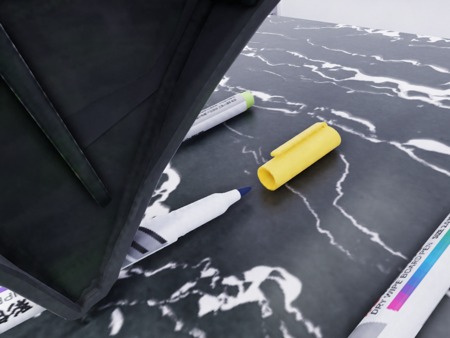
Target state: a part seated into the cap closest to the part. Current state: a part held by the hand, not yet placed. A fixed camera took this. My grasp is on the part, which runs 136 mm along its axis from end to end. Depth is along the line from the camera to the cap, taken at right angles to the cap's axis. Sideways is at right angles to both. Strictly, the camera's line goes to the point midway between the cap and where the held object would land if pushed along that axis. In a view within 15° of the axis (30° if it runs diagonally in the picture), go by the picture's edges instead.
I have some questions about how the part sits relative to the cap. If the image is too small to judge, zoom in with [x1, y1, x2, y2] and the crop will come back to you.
[190, 120, 310, 240]
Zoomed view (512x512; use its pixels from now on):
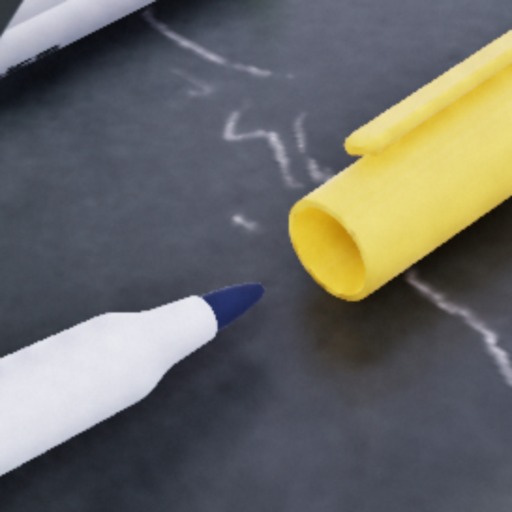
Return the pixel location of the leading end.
(262, 287)
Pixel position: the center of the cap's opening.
(328, 251)
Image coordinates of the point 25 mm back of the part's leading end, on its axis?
(42, 395)
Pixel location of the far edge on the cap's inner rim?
(307, 265)
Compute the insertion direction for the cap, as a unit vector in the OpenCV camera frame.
[0.76, -0.47, 0.44]
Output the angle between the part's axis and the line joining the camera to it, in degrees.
53°
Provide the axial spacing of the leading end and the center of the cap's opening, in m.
0.0068 m
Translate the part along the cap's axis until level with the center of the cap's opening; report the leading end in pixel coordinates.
(314, 252)
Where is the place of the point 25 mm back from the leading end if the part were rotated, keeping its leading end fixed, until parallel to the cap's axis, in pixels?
(46, 436)
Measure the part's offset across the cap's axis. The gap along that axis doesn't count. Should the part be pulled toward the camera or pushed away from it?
pulled
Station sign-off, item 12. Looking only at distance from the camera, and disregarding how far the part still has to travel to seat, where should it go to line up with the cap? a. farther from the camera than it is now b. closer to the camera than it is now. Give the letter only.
b
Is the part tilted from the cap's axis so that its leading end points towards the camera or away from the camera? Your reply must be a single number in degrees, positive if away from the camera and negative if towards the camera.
9
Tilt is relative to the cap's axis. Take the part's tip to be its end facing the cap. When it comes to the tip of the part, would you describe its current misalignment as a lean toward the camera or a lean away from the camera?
Away
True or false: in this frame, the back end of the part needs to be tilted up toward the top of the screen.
False
